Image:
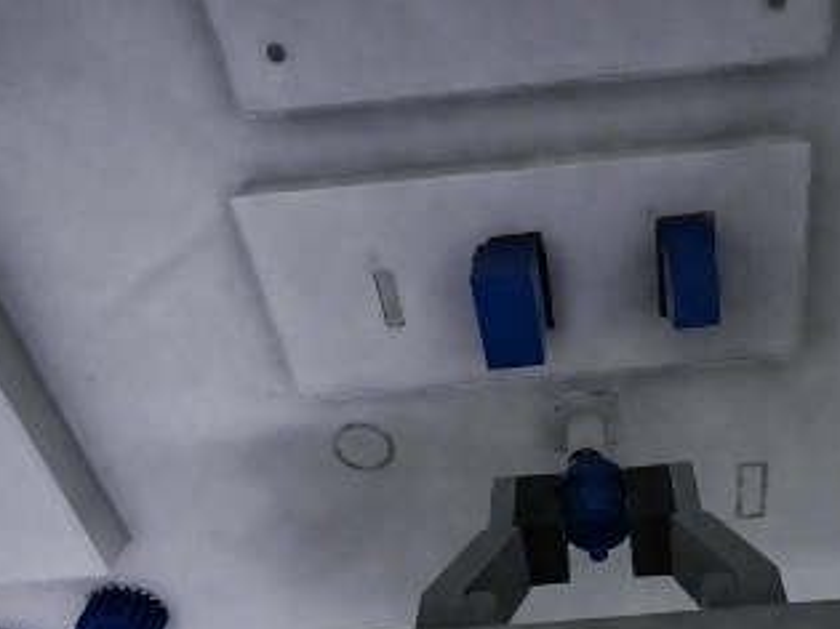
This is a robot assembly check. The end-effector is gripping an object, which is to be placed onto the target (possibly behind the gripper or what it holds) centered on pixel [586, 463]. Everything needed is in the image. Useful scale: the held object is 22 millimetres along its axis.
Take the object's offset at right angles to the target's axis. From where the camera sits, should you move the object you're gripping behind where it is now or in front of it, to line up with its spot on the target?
Behind
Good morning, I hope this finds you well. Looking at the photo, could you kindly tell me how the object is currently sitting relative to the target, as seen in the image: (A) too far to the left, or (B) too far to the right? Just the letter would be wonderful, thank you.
B
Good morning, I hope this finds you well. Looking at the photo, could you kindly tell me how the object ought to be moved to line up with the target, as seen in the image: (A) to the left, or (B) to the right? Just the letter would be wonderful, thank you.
A
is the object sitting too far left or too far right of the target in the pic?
too far right
